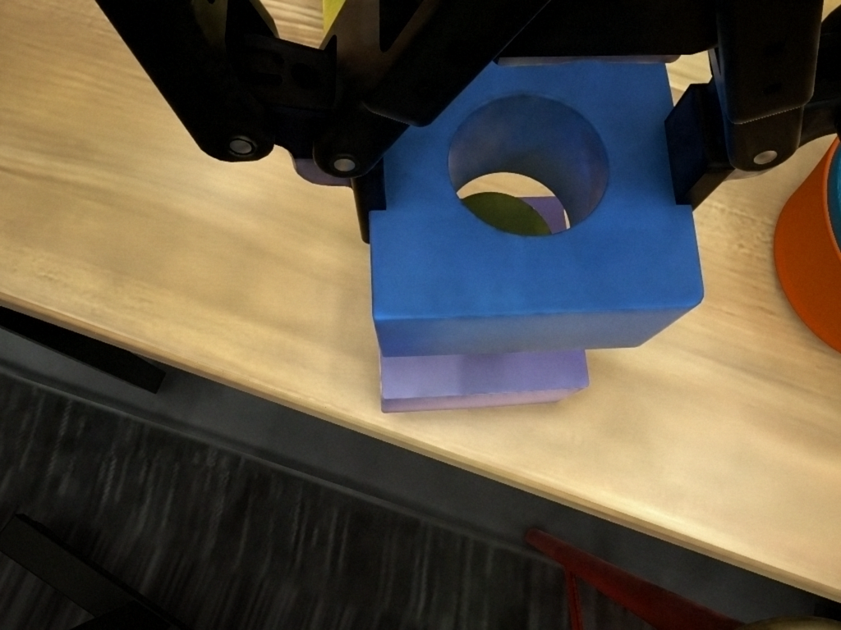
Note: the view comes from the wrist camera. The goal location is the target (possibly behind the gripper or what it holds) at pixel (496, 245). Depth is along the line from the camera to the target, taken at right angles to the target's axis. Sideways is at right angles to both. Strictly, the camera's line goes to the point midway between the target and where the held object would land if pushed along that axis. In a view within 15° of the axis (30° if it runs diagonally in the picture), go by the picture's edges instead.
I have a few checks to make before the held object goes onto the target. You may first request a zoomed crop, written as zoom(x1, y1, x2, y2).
zoom(270, 60, 670, 460)
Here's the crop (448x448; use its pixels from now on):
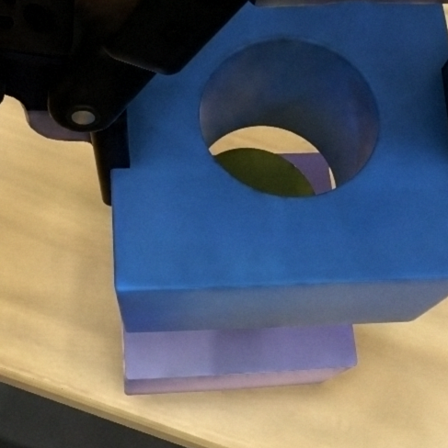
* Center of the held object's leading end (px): (262, 189)
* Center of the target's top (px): (253, 208)
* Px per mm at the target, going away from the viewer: 3.3
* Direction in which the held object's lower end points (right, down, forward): [-0.01, 0.28, 0.96]
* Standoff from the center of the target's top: 8.8 mm
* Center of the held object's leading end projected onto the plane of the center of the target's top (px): (255, 202)
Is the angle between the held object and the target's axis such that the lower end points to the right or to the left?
Right
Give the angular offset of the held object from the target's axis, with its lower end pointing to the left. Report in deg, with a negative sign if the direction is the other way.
-3
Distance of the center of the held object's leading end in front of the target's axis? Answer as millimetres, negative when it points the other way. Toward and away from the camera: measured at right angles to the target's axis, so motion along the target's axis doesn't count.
-1.7
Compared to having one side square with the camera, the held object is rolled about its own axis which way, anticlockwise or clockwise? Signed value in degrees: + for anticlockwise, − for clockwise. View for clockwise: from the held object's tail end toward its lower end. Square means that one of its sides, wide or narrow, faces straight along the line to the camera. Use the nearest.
22
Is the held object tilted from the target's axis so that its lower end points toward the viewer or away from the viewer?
Away
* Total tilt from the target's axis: 4°
